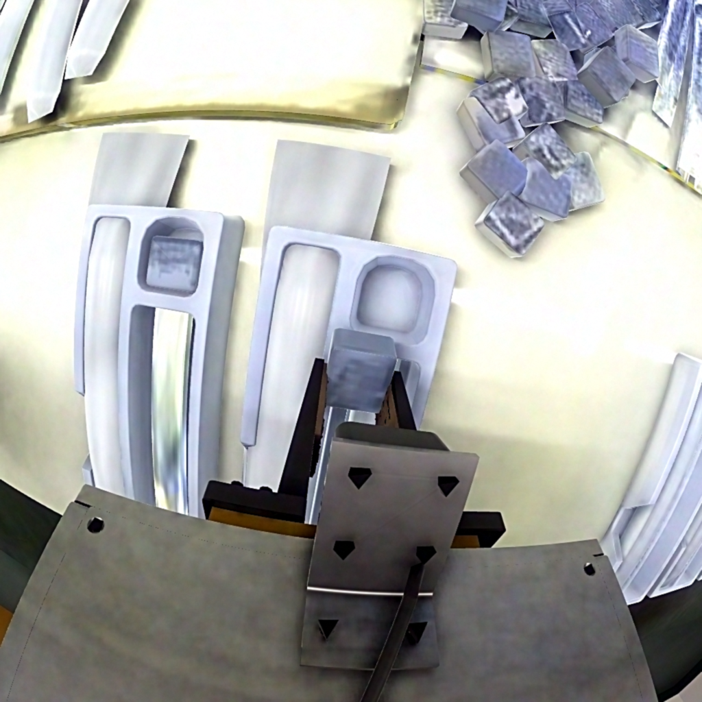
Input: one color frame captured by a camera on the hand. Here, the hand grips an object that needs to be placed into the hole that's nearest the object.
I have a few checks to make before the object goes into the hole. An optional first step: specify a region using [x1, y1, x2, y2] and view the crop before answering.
[190, 190, 510, 510]
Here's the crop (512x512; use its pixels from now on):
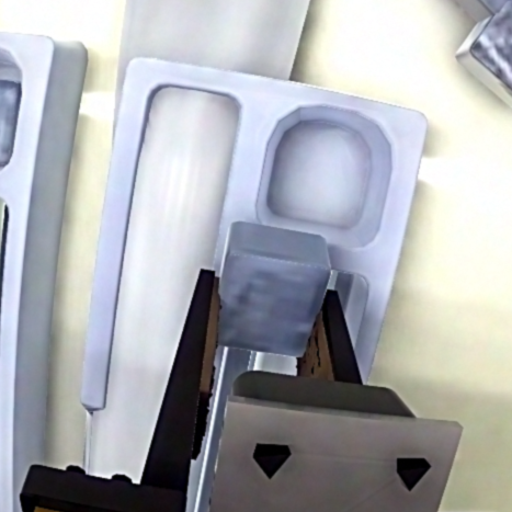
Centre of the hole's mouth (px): (326, 181)
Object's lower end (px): (268, 273)
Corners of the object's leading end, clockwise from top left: (230, 216), (328, 234), (301, 322), (213, 308)
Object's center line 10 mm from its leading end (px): (268, 293)
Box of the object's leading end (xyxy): [213, 216, 328, 322]
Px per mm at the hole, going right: 3.4

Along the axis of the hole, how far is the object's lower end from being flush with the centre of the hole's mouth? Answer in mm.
Hard to tell when looking along the axis: probably 0 to 15 mm. A side view would help.
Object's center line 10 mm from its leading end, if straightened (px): (268, 281)
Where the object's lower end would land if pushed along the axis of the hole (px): (268, 267)
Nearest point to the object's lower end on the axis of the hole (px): (329, 183)

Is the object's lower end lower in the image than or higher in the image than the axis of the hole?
Lower

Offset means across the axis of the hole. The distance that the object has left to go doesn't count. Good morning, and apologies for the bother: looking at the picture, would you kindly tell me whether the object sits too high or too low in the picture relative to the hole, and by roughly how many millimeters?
Too low, by 25.8 mm

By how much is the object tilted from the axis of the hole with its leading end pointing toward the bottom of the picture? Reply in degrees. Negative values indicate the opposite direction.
-20

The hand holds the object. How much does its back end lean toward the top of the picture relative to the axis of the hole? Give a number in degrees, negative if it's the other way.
-20

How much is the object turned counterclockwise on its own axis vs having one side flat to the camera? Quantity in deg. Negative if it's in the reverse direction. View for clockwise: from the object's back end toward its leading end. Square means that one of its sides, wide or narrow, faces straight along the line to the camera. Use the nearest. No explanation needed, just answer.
-12
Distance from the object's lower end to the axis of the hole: 30.9 mm
